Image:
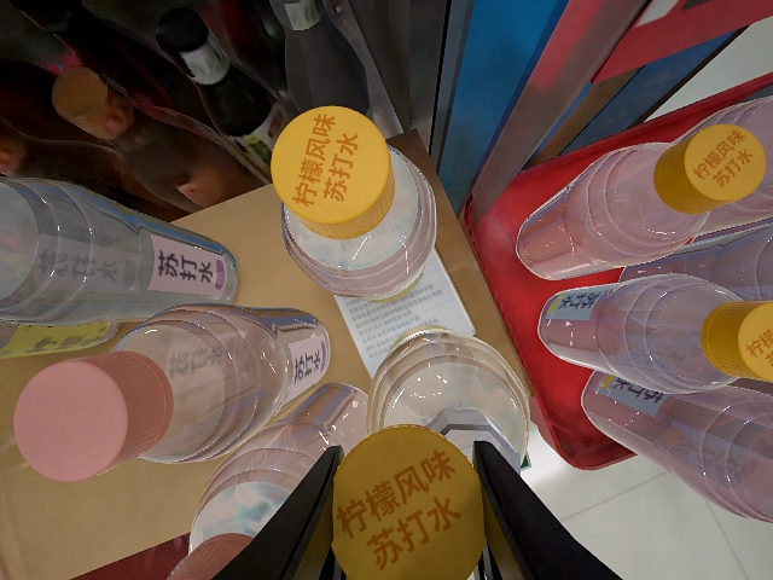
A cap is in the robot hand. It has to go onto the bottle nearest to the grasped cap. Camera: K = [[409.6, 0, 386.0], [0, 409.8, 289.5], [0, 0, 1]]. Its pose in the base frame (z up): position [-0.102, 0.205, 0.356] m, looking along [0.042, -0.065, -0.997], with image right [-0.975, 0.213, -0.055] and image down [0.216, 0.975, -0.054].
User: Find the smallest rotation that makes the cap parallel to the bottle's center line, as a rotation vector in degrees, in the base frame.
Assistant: [-16, 3, 0]
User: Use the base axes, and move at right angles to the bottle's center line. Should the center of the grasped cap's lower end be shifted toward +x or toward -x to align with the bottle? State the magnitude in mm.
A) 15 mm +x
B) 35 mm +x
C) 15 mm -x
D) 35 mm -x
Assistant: C
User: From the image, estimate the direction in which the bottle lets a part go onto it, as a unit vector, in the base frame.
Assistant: [0.00, 0.00, -1.00]
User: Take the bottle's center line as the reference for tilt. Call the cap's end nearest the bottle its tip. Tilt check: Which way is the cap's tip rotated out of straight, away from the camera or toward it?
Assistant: The tip is rotated 16° away from the camera.
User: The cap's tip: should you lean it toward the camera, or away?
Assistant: toward
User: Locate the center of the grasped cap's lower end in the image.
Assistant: (407, 496)
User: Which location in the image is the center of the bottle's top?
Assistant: (469, 476)
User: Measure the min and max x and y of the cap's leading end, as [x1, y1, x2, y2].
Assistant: [338, 423, 477, 578]
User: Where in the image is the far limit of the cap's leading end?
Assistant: (419, 577)
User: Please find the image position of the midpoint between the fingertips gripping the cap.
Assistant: (405, 468)
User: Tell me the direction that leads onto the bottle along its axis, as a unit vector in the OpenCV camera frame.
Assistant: [0.06, 0.05, 1.00]
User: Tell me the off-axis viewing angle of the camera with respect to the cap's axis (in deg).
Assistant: 8°
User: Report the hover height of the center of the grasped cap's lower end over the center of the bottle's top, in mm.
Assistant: 5 mm
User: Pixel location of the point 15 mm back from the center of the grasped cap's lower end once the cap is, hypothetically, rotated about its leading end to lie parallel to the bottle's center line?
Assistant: (406, 532)
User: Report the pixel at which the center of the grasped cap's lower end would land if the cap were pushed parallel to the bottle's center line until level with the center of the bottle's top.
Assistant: (407, 486)
